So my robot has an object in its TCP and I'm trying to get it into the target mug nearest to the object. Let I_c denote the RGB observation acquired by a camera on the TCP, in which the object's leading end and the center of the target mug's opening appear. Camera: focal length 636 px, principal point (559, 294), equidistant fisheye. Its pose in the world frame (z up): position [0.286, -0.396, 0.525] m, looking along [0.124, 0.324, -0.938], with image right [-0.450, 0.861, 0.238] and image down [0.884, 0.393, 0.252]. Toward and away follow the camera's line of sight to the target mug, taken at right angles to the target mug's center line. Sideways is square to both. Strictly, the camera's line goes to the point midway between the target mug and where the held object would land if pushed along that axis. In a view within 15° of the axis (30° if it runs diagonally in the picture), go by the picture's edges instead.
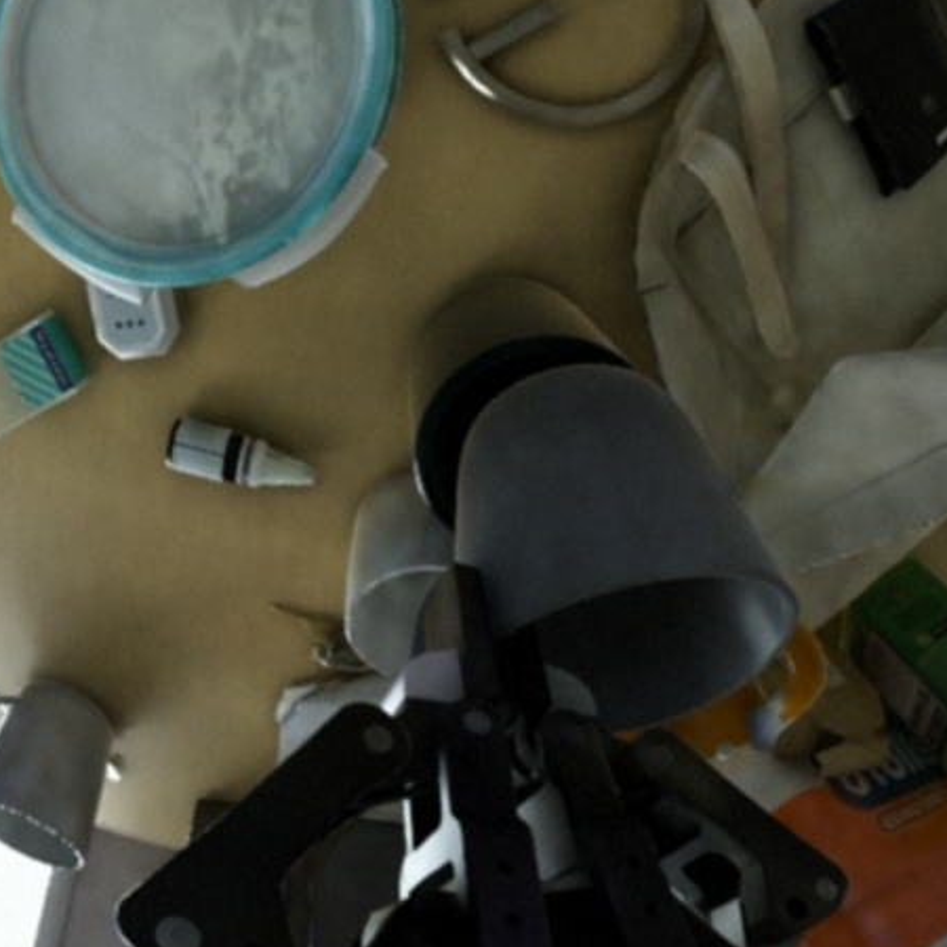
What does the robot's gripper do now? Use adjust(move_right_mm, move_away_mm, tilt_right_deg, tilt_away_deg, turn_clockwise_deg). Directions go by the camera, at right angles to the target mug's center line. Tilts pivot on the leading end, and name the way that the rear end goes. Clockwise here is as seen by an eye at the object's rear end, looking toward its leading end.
adjust(-10.7, 9.0, 9, -11, 0)
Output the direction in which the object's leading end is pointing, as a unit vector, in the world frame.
[-0.24, -0.05, -0.97]
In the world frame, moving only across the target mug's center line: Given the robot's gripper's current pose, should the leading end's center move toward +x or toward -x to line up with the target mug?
+x
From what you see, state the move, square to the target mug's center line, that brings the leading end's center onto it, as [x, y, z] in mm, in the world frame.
[14.0, 0.0, 0.0]
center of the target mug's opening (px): (543, 458)
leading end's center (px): (574, 453)
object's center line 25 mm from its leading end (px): (589, 506)
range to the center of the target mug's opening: 23.9 cm
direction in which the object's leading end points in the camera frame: [-0.17, -0.48, 0.86]
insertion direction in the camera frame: [-0.24, -0.25, 0.94]
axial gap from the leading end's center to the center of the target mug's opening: 20.3 mm
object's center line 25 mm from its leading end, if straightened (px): (595, 491)
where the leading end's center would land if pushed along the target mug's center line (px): (559, 426)
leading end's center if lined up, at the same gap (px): (555, 486)
